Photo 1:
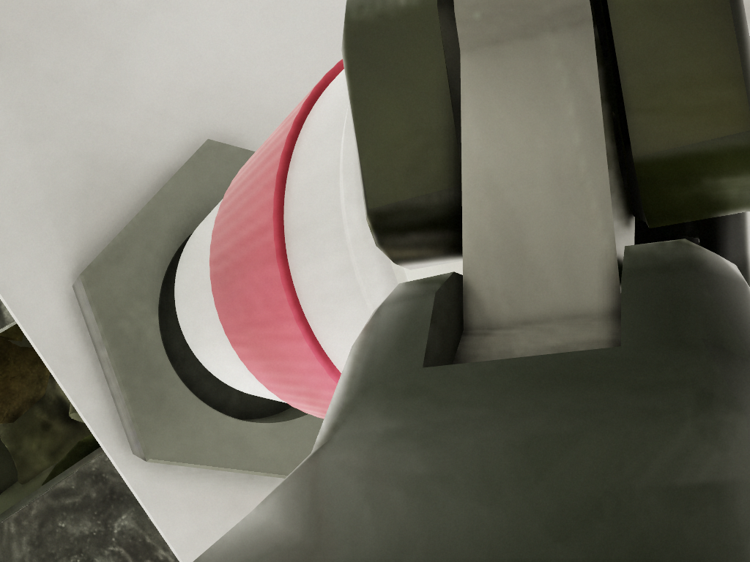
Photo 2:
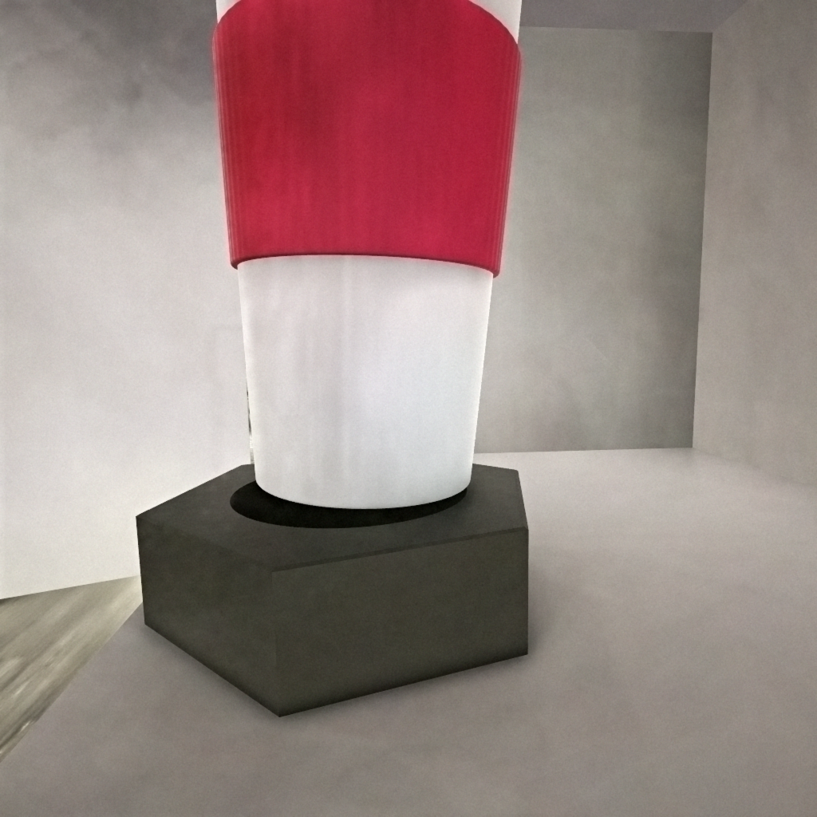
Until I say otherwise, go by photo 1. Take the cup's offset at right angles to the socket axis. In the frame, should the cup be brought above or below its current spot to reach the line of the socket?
Below
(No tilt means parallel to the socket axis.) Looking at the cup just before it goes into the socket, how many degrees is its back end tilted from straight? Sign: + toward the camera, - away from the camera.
-3°
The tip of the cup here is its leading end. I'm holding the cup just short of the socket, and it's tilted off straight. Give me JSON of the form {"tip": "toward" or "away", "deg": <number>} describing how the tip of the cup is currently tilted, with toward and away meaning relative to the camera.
{"tip": "toward", "deg": 3}
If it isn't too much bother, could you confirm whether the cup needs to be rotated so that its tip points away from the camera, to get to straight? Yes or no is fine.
Yes
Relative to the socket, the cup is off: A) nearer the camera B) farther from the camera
B
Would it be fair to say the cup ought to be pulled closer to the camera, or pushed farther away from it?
pulled
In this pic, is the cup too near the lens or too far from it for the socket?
Too far
